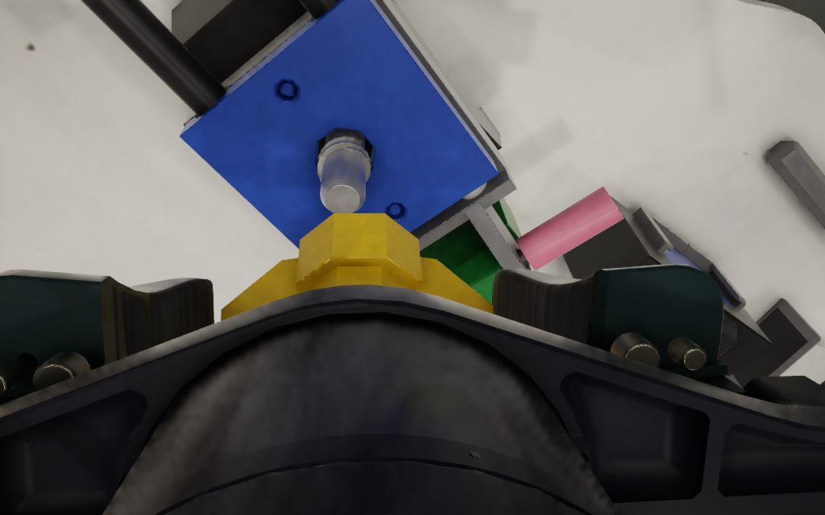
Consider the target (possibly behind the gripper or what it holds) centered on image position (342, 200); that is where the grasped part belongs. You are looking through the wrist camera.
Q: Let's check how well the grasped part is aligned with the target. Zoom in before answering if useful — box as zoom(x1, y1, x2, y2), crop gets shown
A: zoom(250, 70, 490, 310)
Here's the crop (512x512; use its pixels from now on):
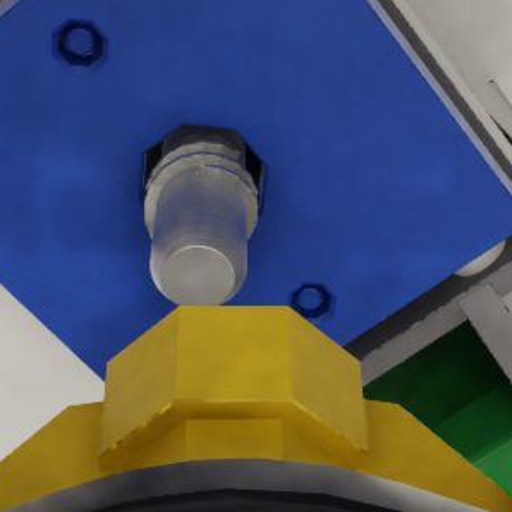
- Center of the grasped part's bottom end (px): (234, 395)
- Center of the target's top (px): (198, 278)
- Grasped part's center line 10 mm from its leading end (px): (234, 448)
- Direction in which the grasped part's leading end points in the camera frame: [-0.06, -0.71, 0.71]
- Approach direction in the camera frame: [-0.07, -0.57, 0.82]

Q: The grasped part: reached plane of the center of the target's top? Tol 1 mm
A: No
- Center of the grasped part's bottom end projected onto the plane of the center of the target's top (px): (234, 265)

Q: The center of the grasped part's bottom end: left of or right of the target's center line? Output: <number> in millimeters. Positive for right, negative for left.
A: 5.8

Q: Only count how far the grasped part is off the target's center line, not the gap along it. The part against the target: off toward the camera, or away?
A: toward the camera

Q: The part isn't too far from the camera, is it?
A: No, it isn't.

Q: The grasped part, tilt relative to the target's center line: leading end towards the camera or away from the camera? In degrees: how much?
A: Towards, 9.9 degrees

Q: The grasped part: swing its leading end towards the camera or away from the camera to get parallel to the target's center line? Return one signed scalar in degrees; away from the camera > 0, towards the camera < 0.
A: 9.9
